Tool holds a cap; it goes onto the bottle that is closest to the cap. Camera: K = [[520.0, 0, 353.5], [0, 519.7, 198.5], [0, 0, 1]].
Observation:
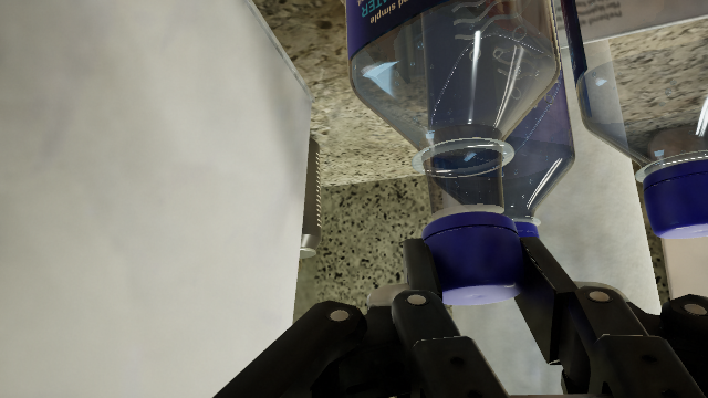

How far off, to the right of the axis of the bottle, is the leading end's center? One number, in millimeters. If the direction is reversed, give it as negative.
-1
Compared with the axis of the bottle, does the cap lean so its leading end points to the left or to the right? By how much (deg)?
Left, 1°
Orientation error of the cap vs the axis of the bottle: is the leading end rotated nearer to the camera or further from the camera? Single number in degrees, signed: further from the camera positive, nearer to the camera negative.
7
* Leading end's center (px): [467, 228]
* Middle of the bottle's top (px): [467, 214]
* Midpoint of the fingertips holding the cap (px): [468, 264]
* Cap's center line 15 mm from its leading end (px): [472, 274]
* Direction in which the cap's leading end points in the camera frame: [-0.02, -0.91, 0.41]
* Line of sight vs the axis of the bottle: 76°
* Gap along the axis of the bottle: 5 mm
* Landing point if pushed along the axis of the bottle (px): [465, 213]
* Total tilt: 8°
